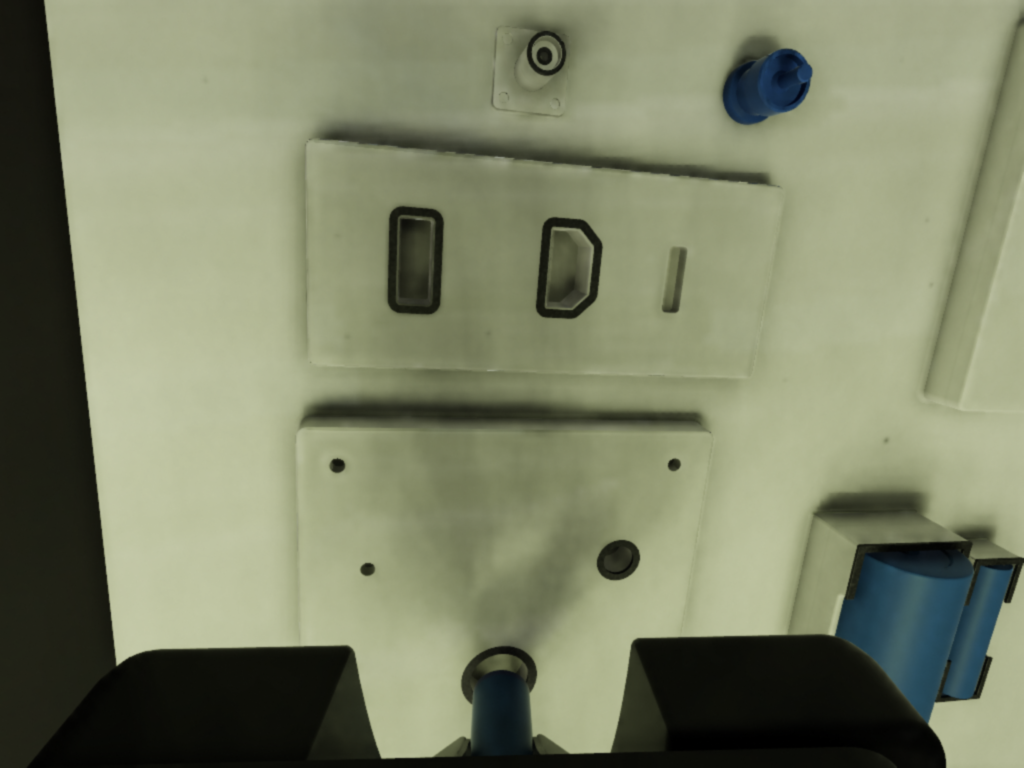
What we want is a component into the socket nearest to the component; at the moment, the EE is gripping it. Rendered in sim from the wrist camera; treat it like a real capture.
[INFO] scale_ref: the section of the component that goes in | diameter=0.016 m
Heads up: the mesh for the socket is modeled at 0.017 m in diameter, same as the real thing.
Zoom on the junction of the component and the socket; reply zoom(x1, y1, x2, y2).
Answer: zoom(410, 588, 590, 768)
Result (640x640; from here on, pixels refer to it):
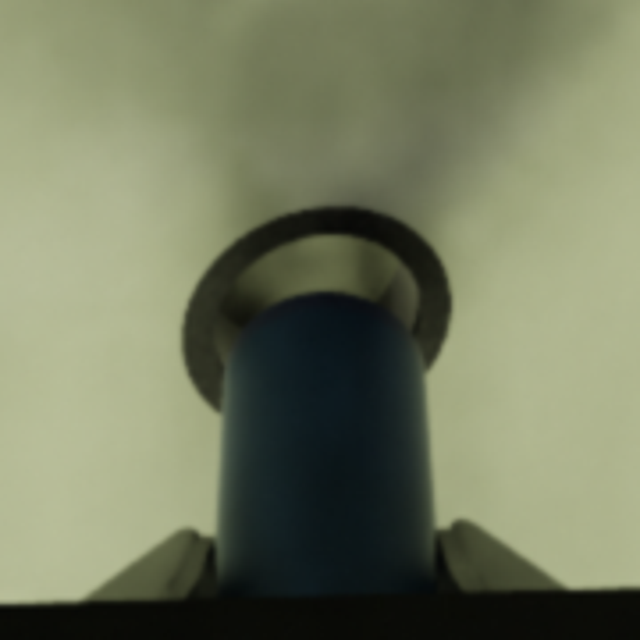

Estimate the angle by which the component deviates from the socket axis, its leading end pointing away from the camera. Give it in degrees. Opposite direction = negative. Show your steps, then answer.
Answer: If it were straight, the component would be seen about 44° from end-on
It's seen about 40° from end-on
Its tail end leans 44 - 40 = 4° towards the camera, so its leading end points away from the camera
Final answer: 4

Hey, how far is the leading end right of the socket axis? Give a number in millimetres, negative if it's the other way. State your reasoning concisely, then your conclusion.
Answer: Leading end at (324, 375), socket at (318, 324)
Gap along the axis ≈ 5.0 mm
Pushed straight in, it lands at (315, 328)
Its miss has a component of 4.2 px left
Scale that way ≈ 12.35 px/mm
Offset = 4.2 / 12.35 = 0.3 mm
Final answer: -0.3

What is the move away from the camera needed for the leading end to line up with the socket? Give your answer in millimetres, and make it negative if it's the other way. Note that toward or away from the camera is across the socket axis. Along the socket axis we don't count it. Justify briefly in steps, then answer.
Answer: Leading end at (324, 375), socket at (318, 324)
Gap along the axis ≈ 5.0 mm
Pushed straight in, it lands at (315, 328)
Its miss has a component of 3.5 px away from the camera
Scale that way ≈ 10.01 px/mm
Offset = 3.5 / 10.01 = 0.3 mm
Final answer: -0.3

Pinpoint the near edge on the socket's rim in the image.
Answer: (300, 238)

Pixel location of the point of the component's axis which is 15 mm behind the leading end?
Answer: (325, 525)

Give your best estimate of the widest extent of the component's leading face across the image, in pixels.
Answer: 201

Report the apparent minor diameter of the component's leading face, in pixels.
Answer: 174

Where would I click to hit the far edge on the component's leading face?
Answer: (341, 460)

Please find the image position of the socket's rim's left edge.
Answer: (215, 353)

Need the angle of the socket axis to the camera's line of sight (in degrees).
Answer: 43

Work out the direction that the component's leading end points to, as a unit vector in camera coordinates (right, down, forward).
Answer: [-0.02, -0.20, 0.98]

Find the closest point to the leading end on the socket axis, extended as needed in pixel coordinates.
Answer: (328, 370)

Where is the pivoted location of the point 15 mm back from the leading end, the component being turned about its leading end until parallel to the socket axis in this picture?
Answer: (358, 532)
